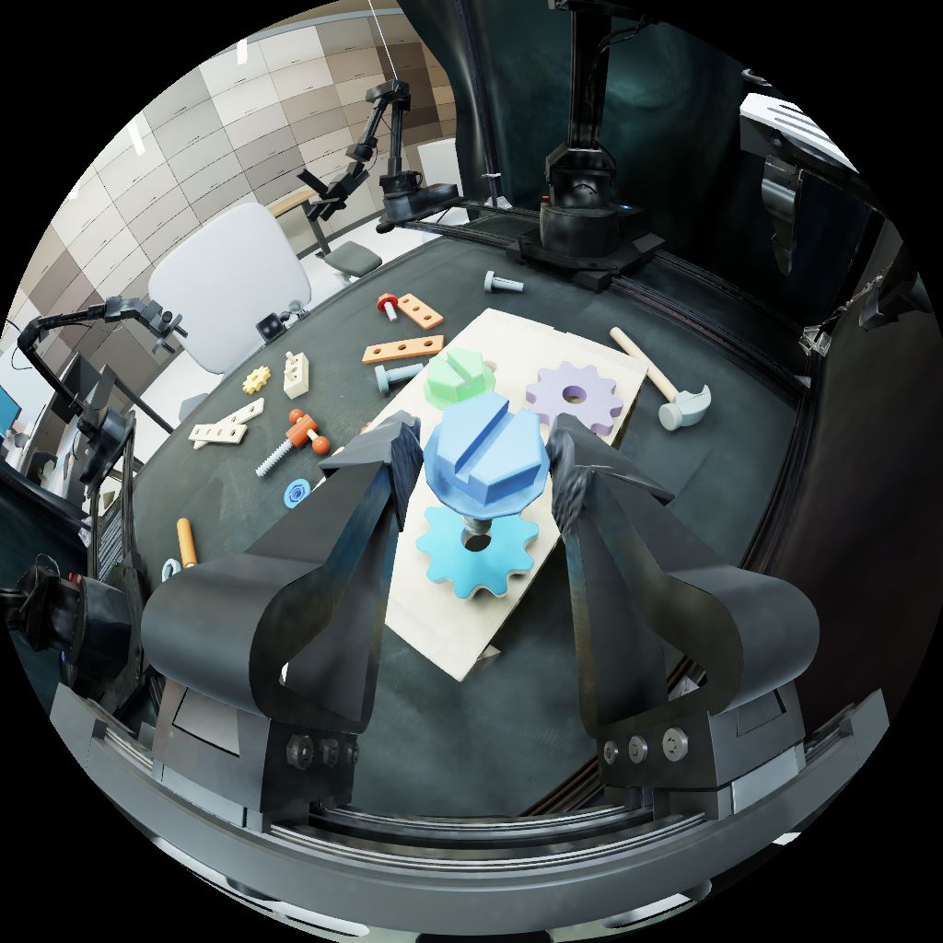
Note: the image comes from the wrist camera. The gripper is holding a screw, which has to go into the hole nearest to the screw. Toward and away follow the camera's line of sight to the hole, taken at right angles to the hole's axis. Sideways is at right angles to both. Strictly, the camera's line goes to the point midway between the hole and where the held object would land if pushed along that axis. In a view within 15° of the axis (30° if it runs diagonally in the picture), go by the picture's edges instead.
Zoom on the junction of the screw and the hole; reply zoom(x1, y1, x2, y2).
zoom(410, 440, 540, 570)
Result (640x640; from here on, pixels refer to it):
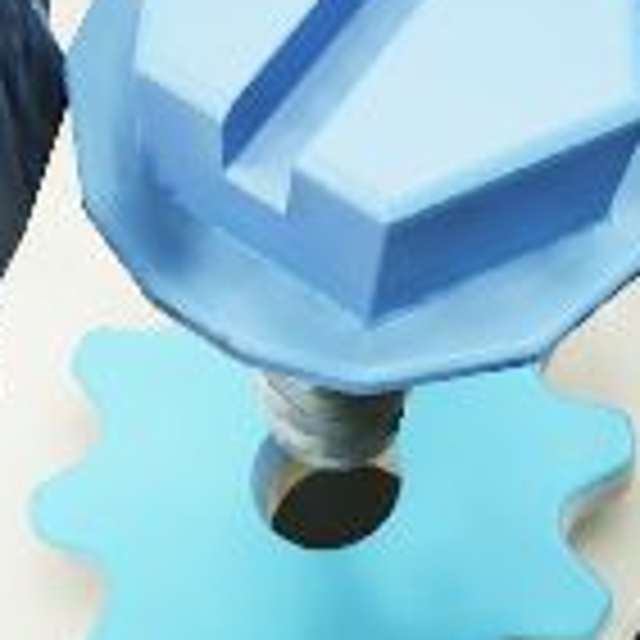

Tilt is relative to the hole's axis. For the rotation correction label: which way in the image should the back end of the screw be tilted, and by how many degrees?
Left, 10.7°

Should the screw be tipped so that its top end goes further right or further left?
left

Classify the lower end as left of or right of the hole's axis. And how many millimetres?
2.9 mm right

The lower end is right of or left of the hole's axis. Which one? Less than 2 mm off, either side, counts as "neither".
Right
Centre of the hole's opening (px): [326, 476]
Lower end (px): [334, 407]
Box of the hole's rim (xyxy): [250, 405, 402, 549]
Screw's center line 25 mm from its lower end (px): [358, 274]
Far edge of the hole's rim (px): [298, 411]
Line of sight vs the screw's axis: 20.8 deg
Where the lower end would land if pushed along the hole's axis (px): [357, 464]
